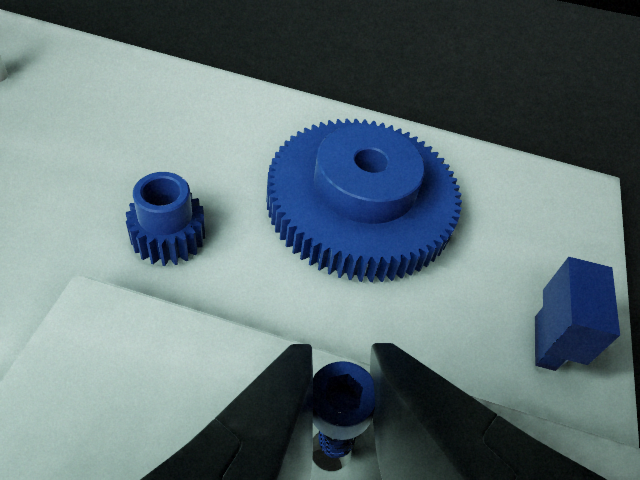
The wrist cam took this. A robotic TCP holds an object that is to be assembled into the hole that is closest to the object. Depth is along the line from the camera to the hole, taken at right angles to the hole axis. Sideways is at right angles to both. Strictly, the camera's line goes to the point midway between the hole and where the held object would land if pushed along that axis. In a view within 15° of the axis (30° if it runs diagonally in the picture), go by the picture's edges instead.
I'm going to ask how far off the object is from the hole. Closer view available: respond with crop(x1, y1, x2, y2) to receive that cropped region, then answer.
crop(280, 350, 400, 470)
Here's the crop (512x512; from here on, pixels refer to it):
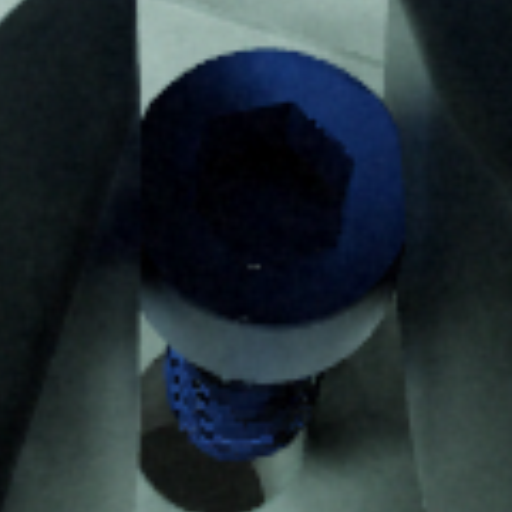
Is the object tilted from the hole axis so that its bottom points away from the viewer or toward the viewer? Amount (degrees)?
Away, 3.7°
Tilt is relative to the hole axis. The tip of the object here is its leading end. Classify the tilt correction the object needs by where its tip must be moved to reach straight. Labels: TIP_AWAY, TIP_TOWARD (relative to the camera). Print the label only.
TIP_TOWARD
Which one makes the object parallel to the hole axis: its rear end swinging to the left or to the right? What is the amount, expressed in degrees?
Right, 4.0°
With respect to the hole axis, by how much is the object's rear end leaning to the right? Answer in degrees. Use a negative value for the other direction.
-4.0
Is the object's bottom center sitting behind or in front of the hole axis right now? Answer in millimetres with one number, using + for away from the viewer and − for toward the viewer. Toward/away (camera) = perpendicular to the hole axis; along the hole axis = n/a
2
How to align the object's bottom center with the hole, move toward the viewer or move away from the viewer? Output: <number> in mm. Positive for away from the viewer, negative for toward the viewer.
-2
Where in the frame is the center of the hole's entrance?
[217, 424]
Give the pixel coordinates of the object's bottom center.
[240, 381]
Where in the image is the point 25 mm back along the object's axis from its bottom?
[266, 204]
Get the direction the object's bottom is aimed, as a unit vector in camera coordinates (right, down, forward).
[-0.02, 0.59, 0.81]
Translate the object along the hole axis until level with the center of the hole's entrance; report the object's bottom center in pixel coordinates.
[234, 396]
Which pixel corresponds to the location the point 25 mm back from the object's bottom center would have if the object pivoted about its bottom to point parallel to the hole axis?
[317, 187]
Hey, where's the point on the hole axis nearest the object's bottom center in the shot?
[222, 409]
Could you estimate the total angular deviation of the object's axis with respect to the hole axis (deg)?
5.4°
